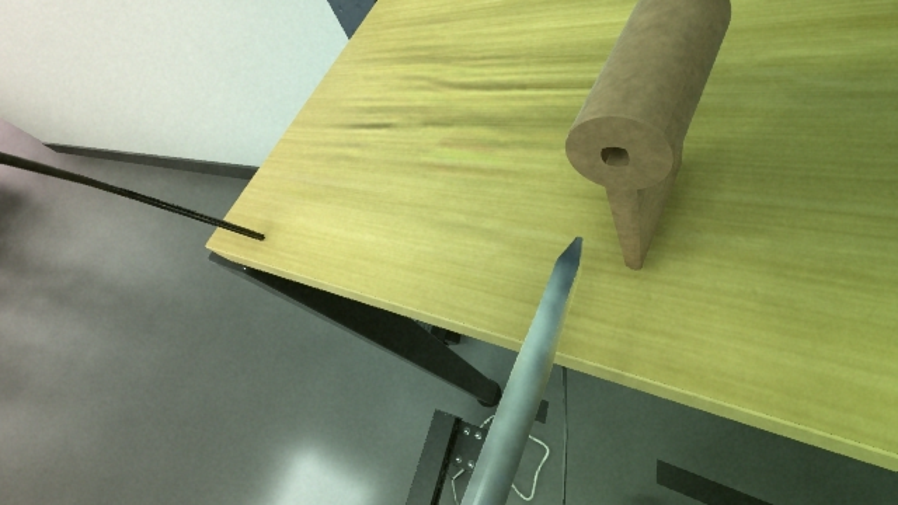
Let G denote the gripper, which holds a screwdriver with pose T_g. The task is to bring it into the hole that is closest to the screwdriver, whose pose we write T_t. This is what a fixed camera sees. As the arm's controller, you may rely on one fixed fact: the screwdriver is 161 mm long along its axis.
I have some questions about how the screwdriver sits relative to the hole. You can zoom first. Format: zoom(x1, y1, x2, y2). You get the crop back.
zoom(420, 70, 700, 350)
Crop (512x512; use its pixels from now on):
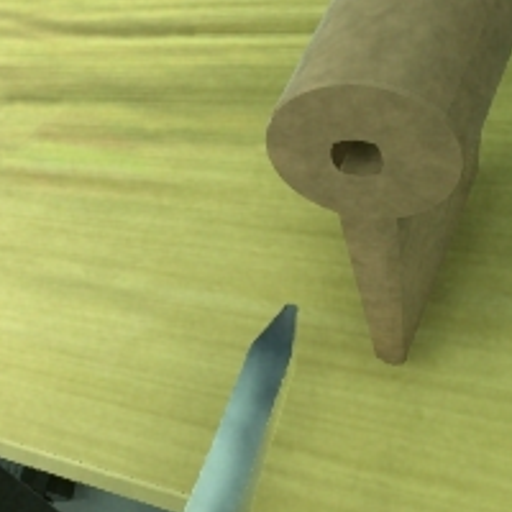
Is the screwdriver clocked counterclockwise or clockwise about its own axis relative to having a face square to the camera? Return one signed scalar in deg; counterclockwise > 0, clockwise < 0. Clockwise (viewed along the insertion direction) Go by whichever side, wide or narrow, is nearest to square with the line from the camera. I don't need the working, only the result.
15
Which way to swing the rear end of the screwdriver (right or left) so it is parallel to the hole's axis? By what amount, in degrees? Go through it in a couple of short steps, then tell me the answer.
Leading end at (292, 307)
20 mm back along its center line: (227, 484)
If it were straight, that would be at (213, 480)
The difference has a component of 14.6 px right
At about 11.27 px/mm, that's 14.6 / 11.27 = 1.3 mm
Its rear end leans asin(1.3 / 20) = 4° that way, so its leading end points left
Answer: Left, 4 degrees
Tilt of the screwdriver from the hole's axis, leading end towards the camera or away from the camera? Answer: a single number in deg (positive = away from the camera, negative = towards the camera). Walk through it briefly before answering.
Leading end at (292, 307)
20 mm back along its center line: (227, 484)
If it were straight, that would be at (213, 480)
The difference has a component of 2.3 px towards the camera
At about 2.24 px/mm, that's 2.3 / 2.24 = 1.0 mm
Its rear end leans asin(1.0 / 20) = 3° that way, so its leading end points away from the camera
Answer: 3
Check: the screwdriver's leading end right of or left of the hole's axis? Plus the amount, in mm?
Right, 0.4 mm
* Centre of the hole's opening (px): (356, 158)
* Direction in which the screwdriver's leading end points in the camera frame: [0.43, -0.83, 0.35]
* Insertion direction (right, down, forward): [0.48, -0.83, 0.29]
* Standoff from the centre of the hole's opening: 20.7 mm
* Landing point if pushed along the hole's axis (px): (360, 157)
